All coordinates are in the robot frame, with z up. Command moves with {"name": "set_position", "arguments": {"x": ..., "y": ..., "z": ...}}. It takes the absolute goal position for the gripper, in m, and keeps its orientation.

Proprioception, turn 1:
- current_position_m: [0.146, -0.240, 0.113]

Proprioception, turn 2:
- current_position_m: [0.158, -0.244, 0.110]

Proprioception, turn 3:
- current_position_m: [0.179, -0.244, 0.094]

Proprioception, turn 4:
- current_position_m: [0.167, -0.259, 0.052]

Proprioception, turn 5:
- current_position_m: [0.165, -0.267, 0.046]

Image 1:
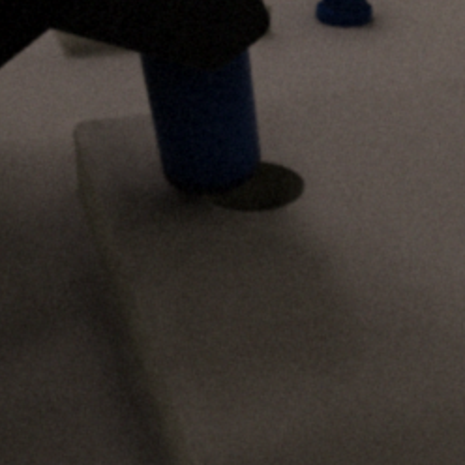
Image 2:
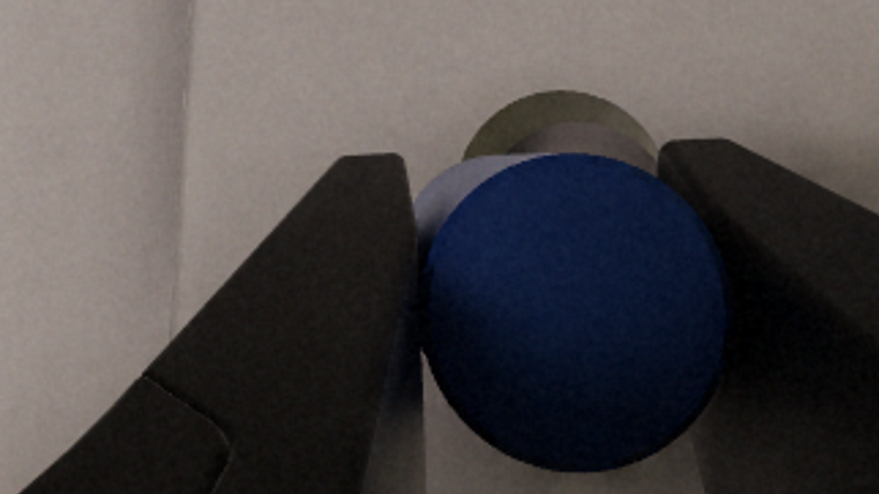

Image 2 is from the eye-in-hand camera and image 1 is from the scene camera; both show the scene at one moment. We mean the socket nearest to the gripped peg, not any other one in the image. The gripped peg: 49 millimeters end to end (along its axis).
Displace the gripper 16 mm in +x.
{"name": "set_position", "arguments": {"x": 0.181, "y": -0.267, "z": 0.046}}
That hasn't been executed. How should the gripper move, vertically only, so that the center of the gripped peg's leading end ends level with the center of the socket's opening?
{"name": "set_position", "arguments": {"x": 0.165, "y": -0.267, "z": 0.044}}
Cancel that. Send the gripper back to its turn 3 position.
{"name": "set_position", "arguments": {"x": 0.179, "y": -0.244, "z": 0.094}}
